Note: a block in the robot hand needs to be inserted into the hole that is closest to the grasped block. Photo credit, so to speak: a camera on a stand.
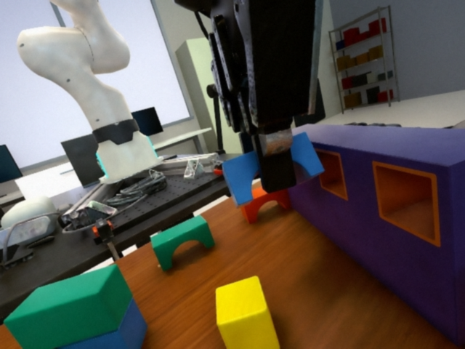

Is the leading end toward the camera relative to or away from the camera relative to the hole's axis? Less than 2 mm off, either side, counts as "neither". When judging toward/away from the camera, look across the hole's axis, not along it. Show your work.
Leading end at [308, 157], hole at [329, 172]
Gap along the axis ≈ 12.5 mm
Pushed straight in, it lands at [323, 151]
Its miss has a component of 2.5 px toward the camera
Scale that way ≈ 0.69 px/mm
Offset = 2.5 / 0.69 = 3.6 mm
=> Toward
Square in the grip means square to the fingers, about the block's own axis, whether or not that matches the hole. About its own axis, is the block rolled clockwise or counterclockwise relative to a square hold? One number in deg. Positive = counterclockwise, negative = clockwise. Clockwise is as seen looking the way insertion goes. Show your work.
Across its leading end, its midline runs from [299, 138] to [317, 176]
Square in the fingers, that would run from [303, 137] to [313, 176]
So it's rolled about 26° counterclockwise
=> 26
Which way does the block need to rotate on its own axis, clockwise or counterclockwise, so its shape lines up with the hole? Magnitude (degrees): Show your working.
Across its leading end, its midline runs from [299, 138] to [317, 176]
Matched to the hole, that would run from [303, 137] to [312, 175]
So it's rolled about 27° counterclockwise
=> Clockwise, 27 degrees
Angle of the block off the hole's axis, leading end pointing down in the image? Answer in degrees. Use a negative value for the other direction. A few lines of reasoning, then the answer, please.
Leading end at [308, 157]
50 mm back along its center line: [243, 181]
If it were straight, that would be at [242, 180]
The difference has a component of 1.9 px down in the image
At about 1.45 px/mm, that's 1.9 / 1.45 = 1.3 mm
Its rear end leans asin(1.3 / 50) = 1° that way, so its leading end points up in the image
=> -1
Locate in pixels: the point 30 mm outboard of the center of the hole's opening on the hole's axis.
[291, 186]
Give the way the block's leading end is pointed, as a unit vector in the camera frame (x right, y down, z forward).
[0.93, -0.35, 0.10]
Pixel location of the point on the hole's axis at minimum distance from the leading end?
[314, 178]
